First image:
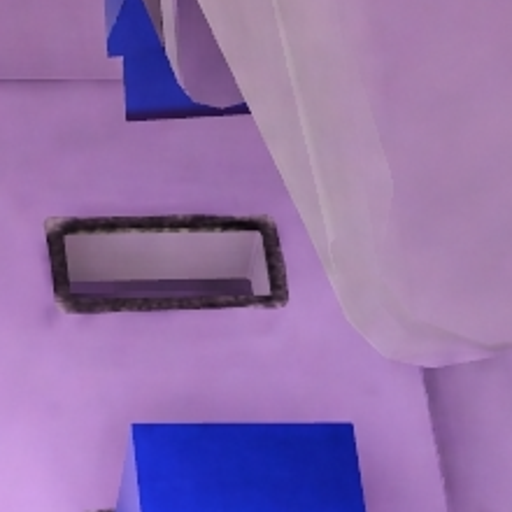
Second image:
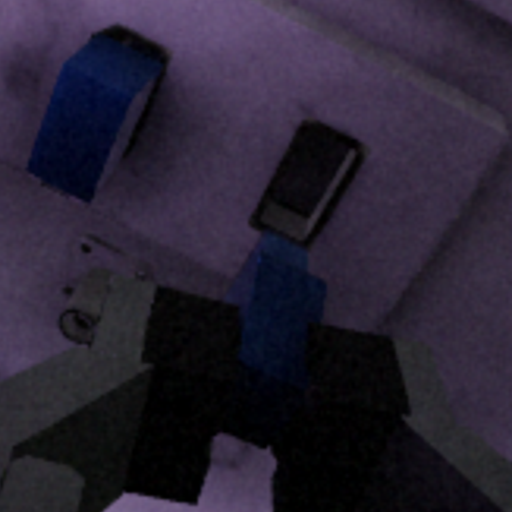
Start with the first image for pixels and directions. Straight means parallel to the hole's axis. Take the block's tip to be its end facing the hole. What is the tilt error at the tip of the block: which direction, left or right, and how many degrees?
Right, 9.6°
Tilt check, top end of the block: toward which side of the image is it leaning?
Left
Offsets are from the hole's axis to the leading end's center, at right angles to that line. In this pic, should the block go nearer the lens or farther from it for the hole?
Farther
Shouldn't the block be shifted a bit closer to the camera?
No
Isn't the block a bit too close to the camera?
Yes
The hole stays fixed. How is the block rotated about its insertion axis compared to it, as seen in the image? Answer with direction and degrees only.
clockwise 3.4 degrees
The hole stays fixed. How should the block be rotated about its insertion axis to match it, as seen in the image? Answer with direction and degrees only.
counterclockwise 3.4 degrees
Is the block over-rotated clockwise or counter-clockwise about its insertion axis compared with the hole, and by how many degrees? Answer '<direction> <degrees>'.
clockwise 3.4
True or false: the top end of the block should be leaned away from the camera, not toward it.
False
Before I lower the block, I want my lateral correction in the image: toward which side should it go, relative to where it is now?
The left.
